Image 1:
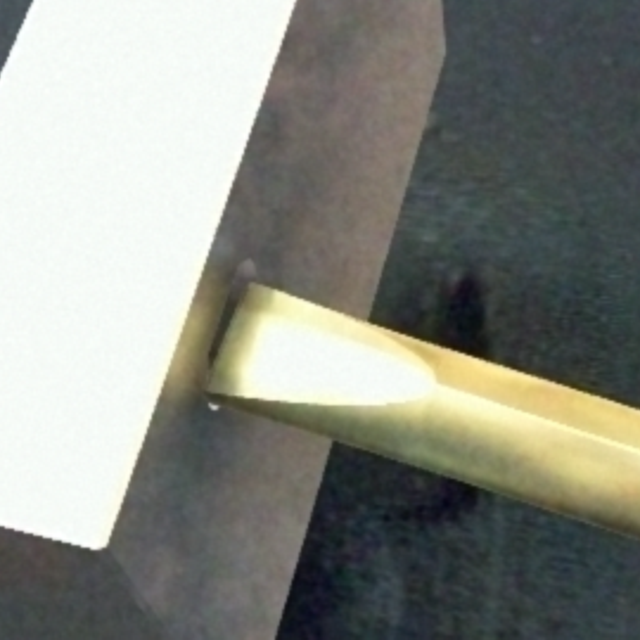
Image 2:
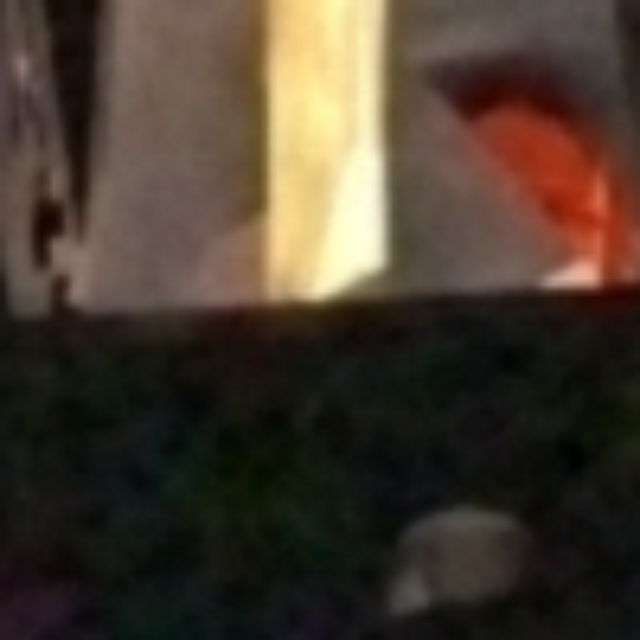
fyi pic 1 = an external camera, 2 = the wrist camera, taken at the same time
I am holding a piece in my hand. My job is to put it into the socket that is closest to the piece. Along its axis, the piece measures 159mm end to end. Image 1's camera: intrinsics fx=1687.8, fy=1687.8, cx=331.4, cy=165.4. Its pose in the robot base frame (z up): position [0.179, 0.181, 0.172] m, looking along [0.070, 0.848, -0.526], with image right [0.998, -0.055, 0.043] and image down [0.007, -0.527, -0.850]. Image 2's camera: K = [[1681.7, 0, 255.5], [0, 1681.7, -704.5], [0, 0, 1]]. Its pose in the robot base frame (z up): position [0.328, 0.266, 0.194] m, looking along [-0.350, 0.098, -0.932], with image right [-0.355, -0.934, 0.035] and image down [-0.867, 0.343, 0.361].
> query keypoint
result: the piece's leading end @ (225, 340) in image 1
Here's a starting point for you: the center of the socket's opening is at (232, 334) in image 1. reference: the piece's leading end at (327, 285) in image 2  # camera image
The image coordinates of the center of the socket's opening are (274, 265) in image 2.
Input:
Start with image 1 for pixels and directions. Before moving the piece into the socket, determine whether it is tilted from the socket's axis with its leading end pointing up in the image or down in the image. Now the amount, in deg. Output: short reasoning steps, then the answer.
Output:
Leading end at (225, 340)
30 mm back along its center line: (527, 438)
If it were straight, that would be at (533, 408)
The difference has a component of 30.9 px down in the image
At about 10.92 px/mm, that's 30.9 / 10.92 = 2.8 mm
Its back end leans asin(2.8 / 30) = 5° that way, so its leading end points up in the image
So: Up, 5°

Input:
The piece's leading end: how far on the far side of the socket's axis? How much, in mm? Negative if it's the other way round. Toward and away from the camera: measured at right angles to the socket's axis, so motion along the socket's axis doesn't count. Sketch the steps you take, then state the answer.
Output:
Image 1: leading end at (225, 340), socket at (232, 334)
Image 2: leading end at (327, 285), socket at (274, 265)
Let g be the gap along the axis, d the offset away from image 1's camera, and s the offset downward in image 1
s ≈ 0.7 mm
In image 1 it looks -0.6 mm out along the axis: 0.97 g + 0.26 d = -0.6
In image 2 it looks 5.3 mm across the axis (right is positive): -0.79 d + 0.61 s = 5.3
Solving: g = 1.0 mm, d = -6.2 mm
So: -6.2

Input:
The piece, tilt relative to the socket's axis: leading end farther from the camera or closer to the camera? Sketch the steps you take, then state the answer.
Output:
If it were straight, the piece would be seen about 75° from end-on
It's seen about 79° from end-on
Its back end leans 79 - 75 = 4° farther from the camera, so its leading end points closer to the camera
So: Closer
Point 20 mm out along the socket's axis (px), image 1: (427, 377)
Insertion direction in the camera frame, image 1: [-0.96, -0.19, 0.22]
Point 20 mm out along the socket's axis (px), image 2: (271, 118)
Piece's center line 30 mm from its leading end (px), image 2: (326, 28)
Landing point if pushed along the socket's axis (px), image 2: (327, 292)
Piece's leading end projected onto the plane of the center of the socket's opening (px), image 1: (214, 338)
